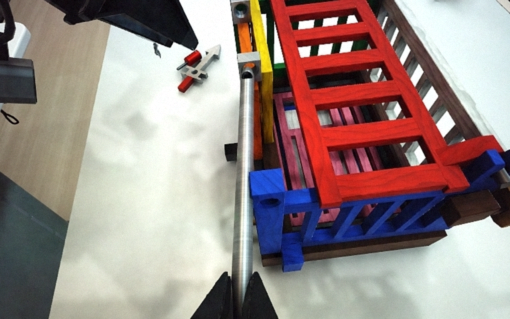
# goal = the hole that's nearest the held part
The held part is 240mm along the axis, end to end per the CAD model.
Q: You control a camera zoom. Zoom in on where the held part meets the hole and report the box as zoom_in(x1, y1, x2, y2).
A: zoom_in(200, 10, 300, 110)
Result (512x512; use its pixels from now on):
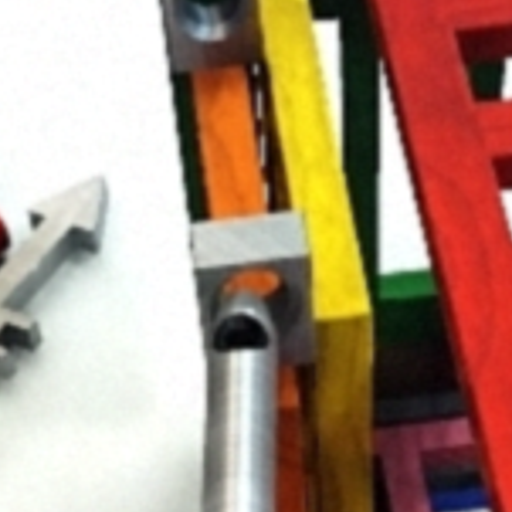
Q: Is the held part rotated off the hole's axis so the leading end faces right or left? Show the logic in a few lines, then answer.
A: Leading end at (243, 302)
30 mm back along its center line: (238, 483)
If it were straight, that would be at (269, 489)
The difference has a component of 29.6 px left
At about 9.21 px/mm, that's 29.6 / 9.21 = 3.2 mm
Its back end leans asin(3.2 / 30) = 6° that way, so its leading end points right
=> Right
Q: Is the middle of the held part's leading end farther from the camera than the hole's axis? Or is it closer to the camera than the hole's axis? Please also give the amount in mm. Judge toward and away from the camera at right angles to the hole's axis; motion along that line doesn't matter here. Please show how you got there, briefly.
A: Leading end at (243, 302), hole at (256, 306)
Gap along the axis ≈ 1.3 mm
Pushed straight in, it lands at (242, 295)
Its miss has a component of 13.1 px closer to the camera
Scale that way ≈ 6.58 px/mm
Offset = 13.1 / 6.58 = 2.0 mm
=> 2.0 mm closer
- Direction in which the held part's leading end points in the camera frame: [0.00, -0.83, 0.56]
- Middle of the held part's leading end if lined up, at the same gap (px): (257, 314)
